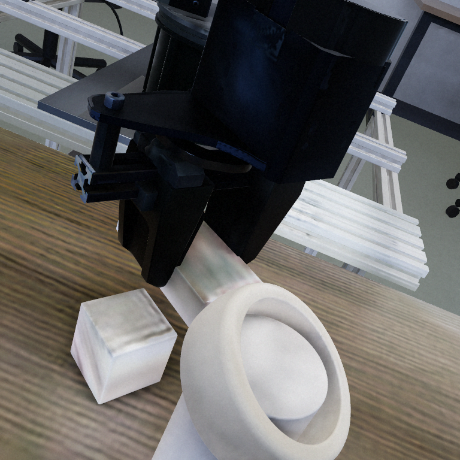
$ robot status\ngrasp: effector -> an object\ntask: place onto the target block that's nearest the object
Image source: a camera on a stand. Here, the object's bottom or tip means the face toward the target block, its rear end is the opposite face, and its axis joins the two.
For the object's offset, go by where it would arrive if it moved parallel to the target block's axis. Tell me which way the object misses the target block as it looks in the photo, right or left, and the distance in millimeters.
Right, 13.1 millimeters

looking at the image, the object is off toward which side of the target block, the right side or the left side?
the right side

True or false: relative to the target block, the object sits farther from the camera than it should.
True
